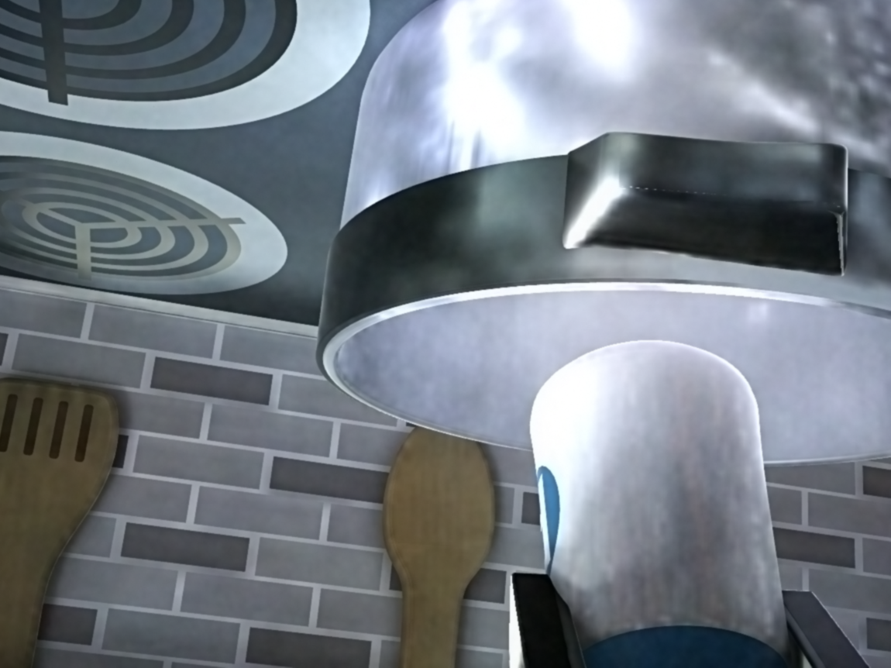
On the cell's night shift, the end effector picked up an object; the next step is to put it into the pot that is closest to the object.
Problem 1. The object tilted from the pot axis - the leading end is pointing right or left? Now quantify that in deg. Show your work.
Leading end at (640, 405)
30 mm back along its center line: (660, 573)
If it were straight, that would be at (632, 602)
The difference has a component of 26.7 px right
At about 7.17 px/mm, that's 26.7 / 7.17 = 3.7 mm
Its back end leans asin(3.7 / 30) = 7° that way, so its leading end points left
Answer: Left, 7°
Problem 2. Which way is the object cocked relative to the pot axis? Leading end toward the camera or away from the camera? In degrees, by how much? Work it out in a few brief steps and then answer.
If it were straight, the object would be seen about 76° from end-on
It's seen about 51° from end-on
Its back end leans 76 - 51 = 25° toward the camera, so its leading end points away from the camera
Answer: Away, 25°
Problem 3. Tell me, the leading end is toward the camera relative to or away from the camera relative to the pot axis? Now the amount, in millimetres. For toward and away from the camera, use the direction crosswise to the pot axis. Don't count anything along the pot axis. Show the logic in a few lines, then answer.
Leading end at (640, 405), pot at (654, 399)
Gap along the axis ≈ 8.4 mm
Pushed straight in, it lands at (642, 354)
Its miss has a component of 44.5 px toward the camera
Scale that way ≈ 1.56 px/mm
Offset = 44.5 / 1.56 = 28.5 mm
Answer: Toward, 28.5 mm
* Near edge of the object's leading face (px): (635, 334)
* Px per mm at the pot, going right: 5.7
